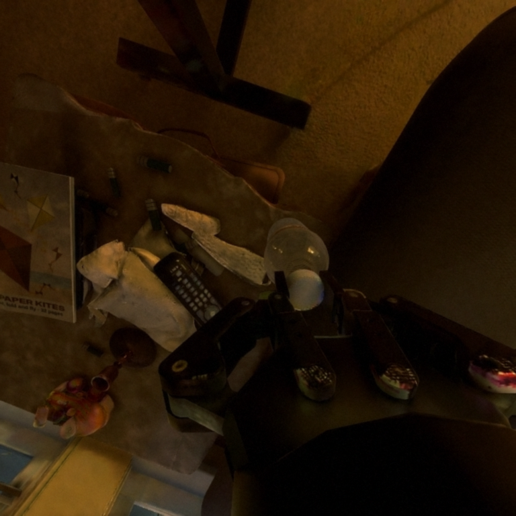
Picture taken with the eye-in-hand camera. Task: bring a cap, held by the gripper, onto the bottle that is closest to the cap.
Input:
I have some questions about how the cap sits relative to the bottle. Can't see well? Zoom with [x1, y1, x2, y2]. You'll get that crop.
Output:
[260, 230, 360, 330]
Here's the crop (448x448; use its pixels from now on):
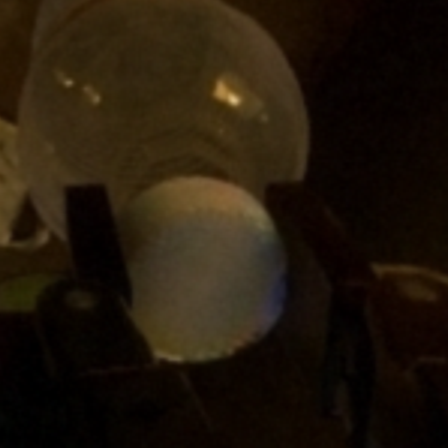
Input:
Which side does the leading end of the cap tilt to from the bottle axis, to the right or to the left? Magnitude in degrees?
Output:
1° left
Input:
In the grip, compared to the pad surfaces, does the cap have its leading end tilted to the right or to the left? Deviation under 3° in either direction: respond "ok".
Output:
ok
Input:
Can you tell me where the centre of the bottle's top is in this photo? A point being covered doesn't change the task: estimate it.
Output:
(184, 206)
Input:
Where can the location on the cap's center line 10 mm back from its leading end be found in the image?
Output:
(199, 288)
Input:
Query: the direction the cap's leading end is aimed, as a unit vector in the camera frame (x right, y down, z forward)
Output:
[0.00, -0.40, 0.92]
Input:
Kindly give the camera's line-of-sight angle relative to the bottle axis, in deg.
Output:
21
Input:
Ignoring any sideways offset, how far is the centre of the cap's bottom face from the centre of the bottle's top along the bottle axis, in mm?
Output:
20.0 mm
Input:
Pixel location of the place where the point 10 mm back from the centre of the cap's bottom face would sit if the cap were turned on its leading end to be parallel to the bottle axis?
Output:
(196, 280)
